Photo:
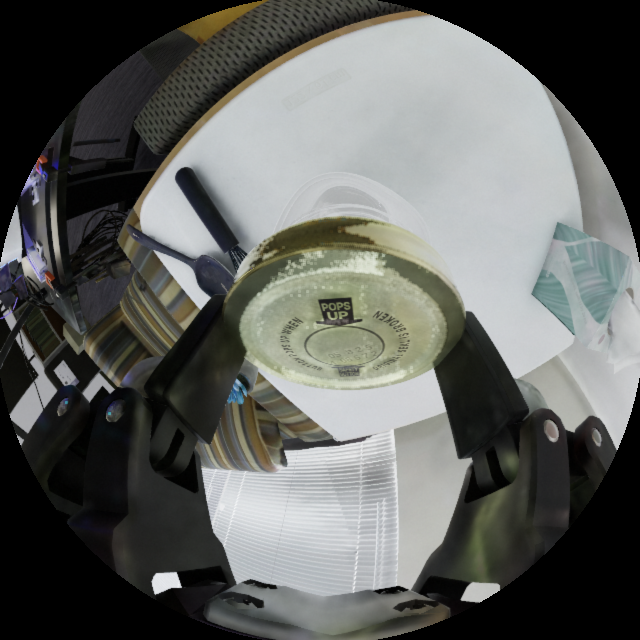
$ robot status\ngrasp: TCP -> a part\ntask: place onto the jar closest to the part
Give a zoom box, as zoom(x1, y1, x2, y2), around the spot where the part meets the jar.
zoom(130, 130, 450, 450)
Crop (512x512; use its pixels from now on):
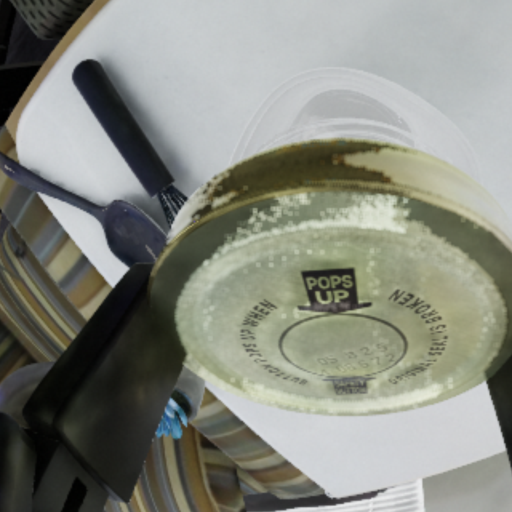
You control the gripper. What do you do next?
Tilt the part's tail end 19° closer to the camera, pivoting on its leading end. Shift the part 1.3 mm right. Then push it straight on.
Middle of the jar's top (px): [349, 268]
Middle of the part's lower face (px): [342, 302]
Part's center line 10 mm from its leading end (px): [341, 349]
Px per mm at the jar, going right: 4.7
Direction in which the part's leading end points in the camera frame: [0.08, -0.80, 0.60]
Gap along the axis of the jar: 13.1 mm
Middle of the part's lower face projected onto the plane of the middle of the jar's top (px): [343, 268]
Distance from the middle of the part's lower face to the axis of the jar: 1.3 mm
